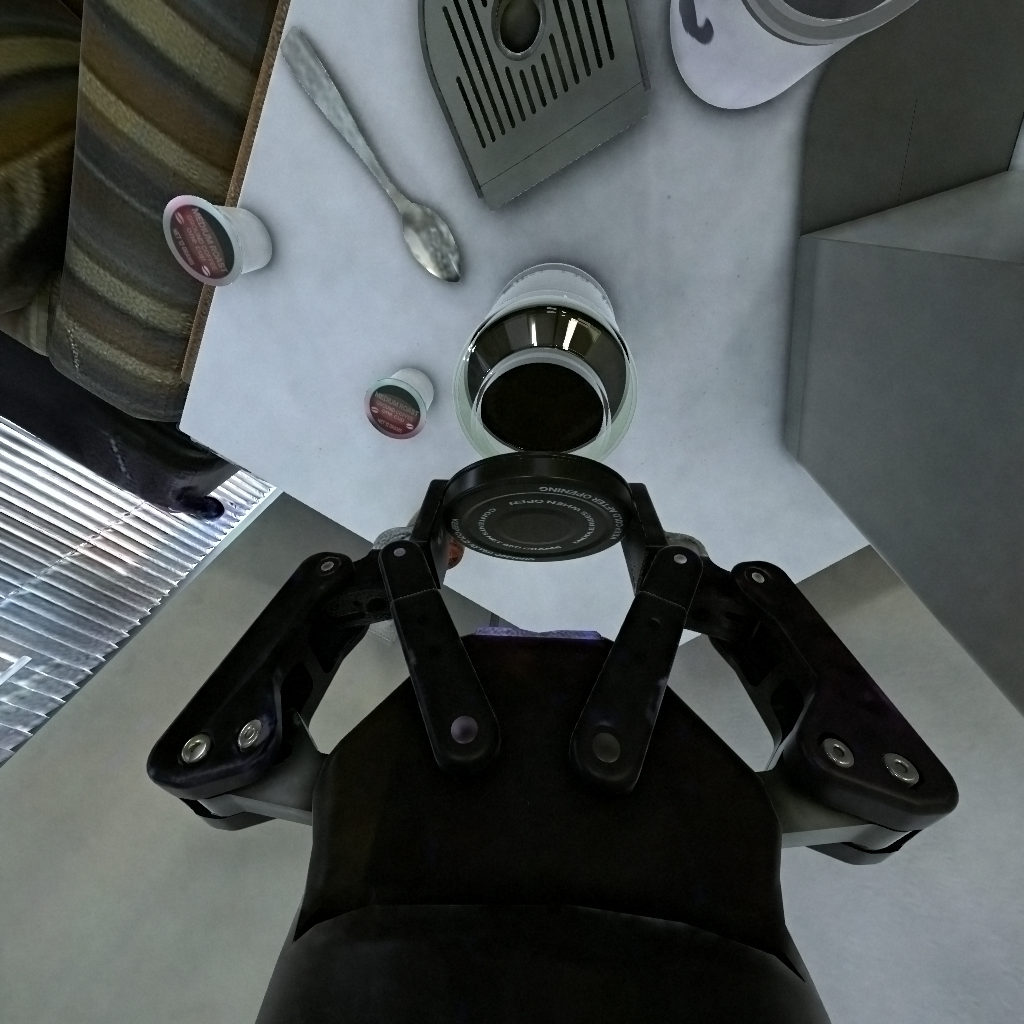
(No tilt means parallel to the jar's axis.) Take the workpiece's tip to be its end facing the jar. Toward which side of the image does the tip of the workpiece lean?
Left
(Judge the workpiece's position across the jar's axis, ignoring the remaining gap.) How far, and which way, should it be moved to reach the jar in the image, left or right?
2 mm left
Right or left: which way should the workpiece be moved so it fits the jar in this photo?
left
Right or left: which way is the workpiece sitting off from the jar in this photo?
right
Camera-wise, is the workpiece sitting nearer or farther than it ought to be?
farther
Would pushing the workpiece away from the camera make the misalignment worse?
Yes
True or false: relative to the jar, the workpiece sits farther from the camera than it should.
True
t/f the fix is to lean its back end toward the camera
true
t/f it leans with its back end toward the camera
false
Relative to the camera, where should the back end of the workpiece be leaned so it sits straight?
Toward the camera
